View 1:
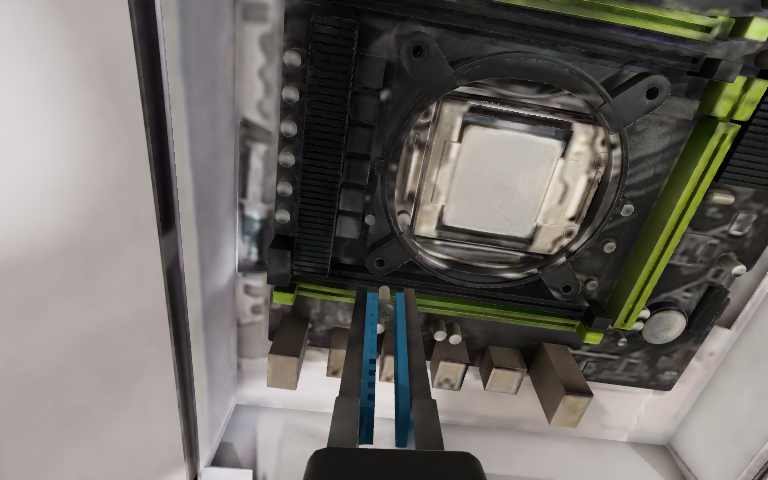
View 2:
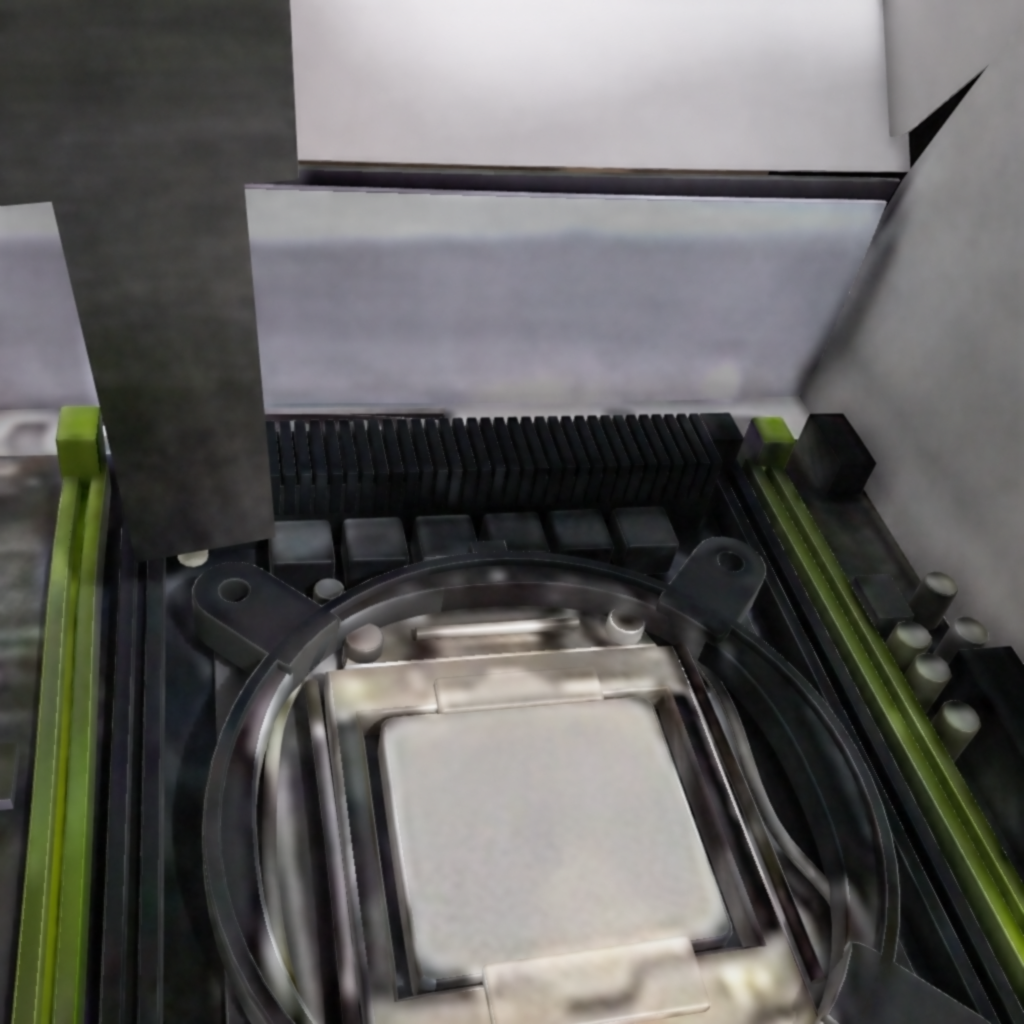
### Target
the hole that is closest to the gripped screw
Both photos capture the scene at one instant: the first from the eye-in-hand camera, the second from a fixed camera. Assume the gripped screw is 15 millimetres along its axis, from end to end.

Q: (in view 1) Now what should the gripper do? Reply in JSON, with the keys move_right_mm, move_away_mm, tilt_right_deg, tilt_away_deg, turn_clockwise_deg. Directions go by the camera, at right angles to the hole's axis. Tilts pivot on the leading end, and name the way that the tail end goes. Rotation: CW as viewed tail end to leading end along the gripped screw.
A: {"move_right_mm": -1.8, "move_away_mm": -5.7, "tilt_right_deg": -1, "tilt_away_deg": 0, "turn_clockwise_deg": 0}
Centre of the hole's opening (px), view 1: (380, 263)
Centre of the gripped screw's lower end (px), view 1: (384, 289)
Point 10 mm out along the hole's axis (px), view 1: (379, 276)
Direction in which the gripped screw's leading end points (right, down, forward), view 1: [-0.01, -0.46, 0.89]
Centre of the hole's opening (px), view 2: (234, 590)
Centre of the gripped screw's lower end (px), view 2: (193, 557)
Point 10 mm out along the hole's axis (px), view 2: (233, 542)
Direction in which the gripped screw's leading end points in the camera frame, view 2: [-0.16, 0.71, 0.69]
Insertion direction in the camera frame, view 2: [-0.16, 0.72, 0.68]
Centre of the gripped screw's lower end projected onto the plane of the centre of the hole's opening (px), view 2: (195, 606)
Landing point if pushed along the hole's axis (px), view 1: (384, 275)
